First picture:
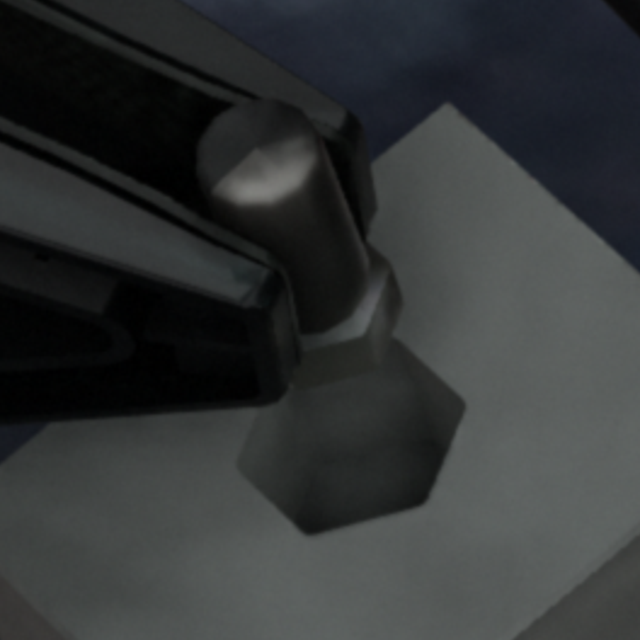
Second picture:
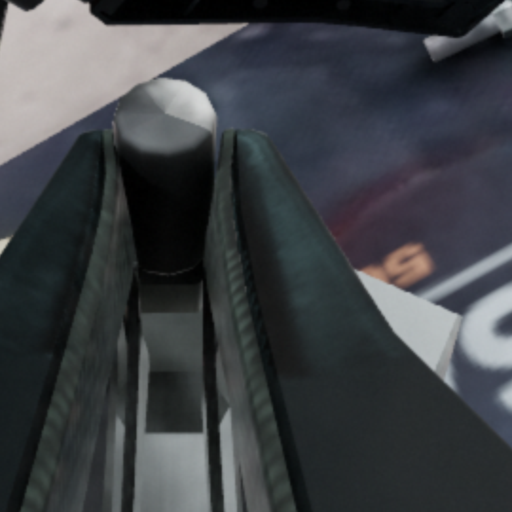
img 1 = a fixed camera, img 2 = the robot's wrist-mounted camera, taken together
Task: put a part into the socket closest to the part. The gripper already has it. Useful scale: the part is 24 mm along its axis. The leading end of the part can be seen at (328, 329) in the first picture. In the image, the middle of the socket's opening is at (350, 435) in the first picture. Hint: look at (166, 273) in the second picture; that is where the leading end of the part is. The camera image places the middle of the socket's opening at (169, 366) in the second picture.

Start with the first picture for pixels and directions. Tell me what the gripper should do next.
It's lined up and straight, so slide it straight in.
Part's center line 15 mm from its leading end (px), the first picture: (281, 218)
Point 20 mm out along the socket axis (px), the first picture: (294, 288)
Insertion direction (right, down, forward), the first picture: [0.22, 0.54, 0.81]
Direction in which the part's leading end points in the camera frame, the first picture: [0.24, 0.52, 0.82]
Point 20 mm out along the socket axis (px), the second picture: (166, 255)
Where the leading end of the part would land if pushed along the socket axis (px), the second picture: (168, 353)
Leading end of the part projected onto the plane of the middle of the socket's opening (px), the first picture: (370, 438)
